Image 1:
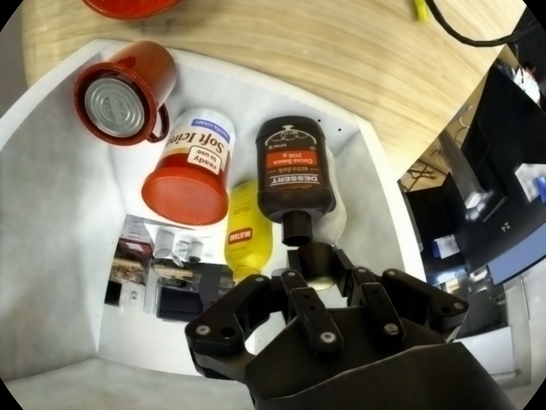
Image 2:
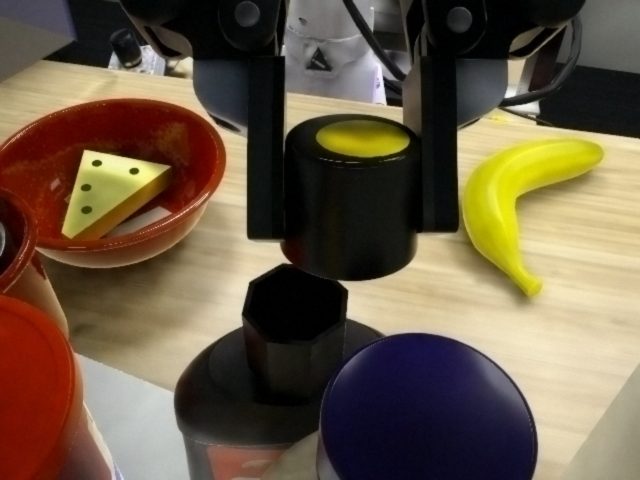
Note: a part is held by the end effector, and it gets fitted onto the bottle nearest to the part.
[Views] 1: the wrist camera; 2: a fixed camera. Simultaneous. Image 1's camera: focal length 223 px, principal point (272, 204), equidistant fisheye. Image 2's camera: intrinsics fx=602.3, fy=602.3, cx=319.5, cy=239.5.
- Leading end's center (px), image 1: (314, 253)
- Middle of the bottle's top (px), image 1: (297, 241)
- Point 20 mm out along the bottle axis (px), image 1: (298, 264)
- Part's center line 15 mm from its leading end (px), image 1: (316, 270)
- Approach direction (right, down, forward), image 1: [0.00, -0.84, 0.54]
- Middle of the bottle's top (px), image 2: (296, 302)
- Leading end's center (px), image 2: (348, 241)
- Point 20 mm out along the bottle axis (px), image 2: (294, 243)
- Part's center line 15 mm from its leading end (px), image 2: (350, 183)
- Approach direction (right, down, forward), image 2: [-0.02, 0.70, 0.71]
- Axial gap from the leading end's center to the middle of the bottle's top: 1.4 cm
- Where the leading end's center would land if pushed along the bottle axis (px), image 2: (345, 280)
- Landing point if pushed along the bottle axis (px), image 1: (313, 237)
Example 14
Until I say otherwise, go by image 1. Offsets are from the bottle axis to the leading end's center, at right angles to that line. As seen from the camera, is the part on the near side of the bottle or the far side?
near
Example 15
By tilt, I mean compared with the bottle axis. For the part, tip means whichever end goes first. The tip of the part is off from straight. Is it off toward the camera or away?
away
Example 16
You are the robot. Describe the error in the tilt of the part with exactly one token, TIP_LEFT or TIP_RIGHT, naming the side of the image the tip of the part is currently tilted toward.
TIP_LEFT
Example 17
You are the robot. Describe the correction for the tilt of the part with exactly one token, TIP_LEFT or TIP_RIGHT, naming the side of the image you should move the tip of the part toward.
TIP_RIGHT
